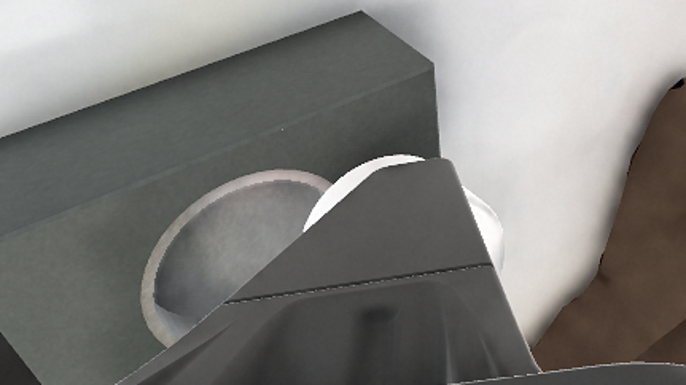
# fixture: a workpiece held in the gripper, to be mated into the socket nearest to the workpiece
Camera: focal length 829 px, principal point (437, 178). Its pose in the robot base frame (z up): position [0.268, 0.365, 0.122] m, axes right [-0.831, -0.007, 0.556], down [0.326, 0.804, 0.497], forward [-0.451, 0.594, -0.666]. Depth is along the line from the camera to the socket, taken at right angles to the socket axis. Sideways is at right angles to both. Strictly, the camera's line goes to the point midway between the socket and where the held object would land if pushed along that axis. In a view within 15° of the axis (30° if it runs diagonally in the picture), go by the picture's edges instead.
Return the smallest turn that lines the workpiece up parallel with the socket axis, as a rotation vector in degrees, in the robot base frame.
[-4, -3, 0]
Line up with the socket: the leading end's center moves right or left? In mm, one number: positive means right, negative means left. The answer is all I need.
-18.6
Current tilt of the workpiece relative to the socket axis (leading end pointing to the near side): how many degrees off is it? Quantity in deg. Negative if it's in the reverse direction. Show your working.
Leading end at (378, 230)
10 mm back along its center line: (409, 264)
If it were straight, that would be at (412, 266)
The difference has a component of 3.9 px to the near side
At about 4.27 px/mm, that's 3.9 / 4.27 = 0.9 mm
Its tail end leans asin(0.9 / 10) = 5° that way, so its leading end points to the far side
So: -5
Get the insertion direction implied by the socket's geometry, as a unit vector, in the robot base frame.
[0.00, 0.00, -1.00]
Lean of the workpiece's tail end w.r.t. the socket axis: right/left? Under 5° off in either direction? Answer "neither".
neither
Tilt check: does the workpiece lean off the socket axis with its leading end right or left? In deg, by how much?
right, 1°
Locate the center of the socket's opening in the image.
(256, 268)
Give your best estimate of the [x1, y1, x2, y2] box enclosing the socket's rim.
[154, 180, 346, 350]
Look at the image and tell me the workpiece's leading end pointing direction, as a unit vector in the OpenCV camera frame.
[-0.51, -0.45, 0.73]
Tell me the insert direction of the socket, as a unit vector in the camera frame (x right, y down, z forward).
[-0.56, -0.50, 0.67]
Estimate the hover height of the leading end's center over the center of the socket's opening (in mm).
10.0 mm
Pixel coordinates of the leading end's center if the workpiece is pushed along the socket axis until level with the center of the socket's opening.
(347, 197)
